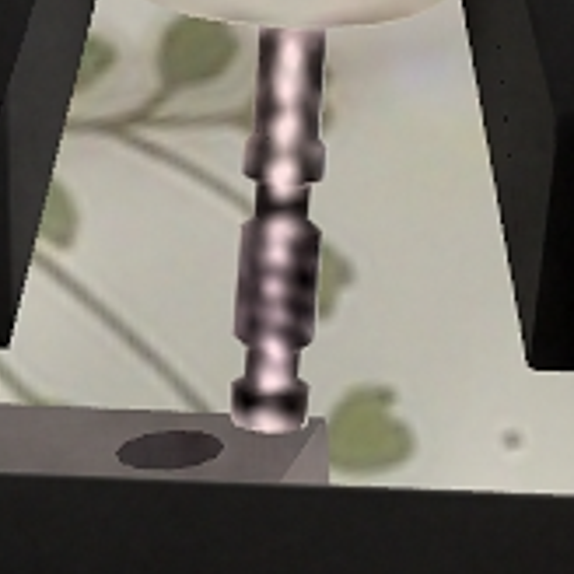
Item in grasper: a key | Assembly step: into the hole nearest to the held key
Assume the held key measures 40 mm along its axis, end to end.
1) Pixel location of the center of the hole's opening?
(169, 449)
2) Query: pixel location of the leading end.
(269, 421)
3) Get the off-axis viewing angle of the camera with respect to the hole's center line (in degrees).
69 degrees
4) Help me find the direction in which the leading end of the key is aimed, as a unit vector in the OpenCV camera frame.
[-0.05, 0.99, 0.16]
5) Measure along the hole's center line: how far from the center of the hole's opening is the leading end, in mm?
3.7 mm
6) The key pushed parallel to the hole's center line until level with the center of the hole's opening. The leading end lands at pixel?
(272, 474)
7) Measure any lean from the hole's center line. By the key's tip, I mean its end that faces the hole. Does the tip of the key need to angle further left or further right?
Further right
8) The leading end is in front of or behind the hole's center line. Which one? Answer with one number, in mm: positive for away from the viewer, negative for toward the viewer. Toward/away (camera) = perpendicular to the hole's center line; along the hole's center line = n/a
-5.8
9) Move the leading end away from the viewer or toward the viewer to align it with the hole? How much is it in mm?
Away, 5.8 mm
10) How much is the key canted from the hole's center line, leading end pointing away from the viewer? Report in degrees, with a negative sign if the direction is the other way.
-4
